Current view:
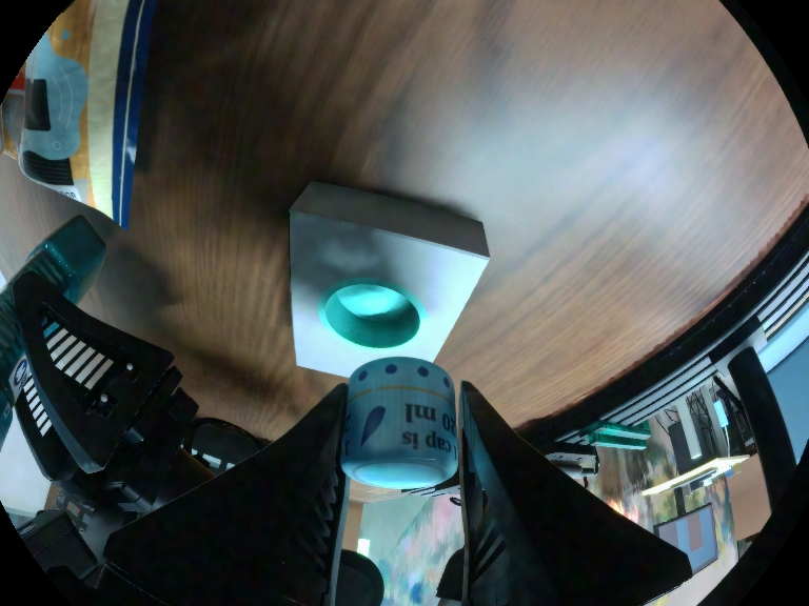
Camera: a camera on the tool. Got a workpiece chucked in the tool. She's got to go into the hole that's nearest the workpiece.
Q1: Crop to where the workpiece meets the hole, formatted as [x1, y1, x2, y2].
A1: [260, 190, 600, 530]
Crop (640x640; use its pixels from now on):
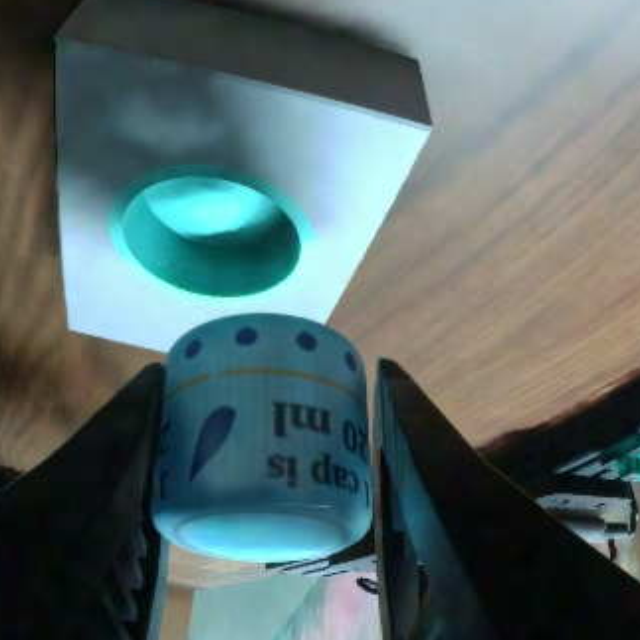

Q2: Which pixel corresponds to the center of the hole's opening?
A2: (210, 243)

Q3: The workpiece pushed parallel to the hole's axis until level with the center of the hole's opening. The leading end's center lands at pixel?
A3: (277, 243)

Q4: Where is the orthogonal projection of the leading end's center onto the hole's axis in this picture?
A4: (185, 367)

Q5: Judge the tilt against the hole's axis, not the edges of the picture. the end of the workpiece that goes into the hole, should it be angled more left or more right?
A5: right

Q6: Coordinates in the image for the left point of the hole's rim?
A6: (122, 229)

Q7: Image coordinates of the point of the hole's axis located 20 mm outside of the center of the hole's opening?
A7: (193, 325)

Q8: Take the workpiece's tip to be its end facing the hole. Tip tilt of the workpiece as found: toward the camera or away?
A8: As found, the tip is tilted 6° away from the camera.

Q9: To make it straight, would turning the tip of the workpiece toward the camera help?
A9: Yes

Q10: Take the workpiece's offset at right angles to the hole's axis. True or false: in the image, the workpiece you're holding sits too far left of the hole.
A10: False

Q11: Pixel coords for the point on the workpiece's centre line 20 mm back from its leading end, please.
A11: (262, 477)

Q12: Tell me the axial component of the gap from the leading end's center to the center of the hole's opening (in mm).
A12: 29

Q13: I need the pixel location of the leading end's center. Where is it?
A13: (264, 371)

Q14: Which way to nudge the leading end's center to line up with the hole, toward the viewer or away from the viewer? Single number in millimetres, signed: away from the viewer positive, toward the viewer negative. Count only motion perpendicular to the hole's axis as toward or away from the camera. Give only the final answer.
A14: 3

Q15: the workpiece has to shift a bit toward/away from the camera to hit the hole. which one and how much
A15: away, 3 mm

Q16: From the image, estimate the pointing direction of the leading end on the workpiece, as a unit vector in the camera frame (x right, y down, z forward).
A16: [0.01, -0.65, 0.76]

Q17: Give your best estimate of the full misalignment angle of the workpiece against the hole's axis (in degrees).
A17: 7
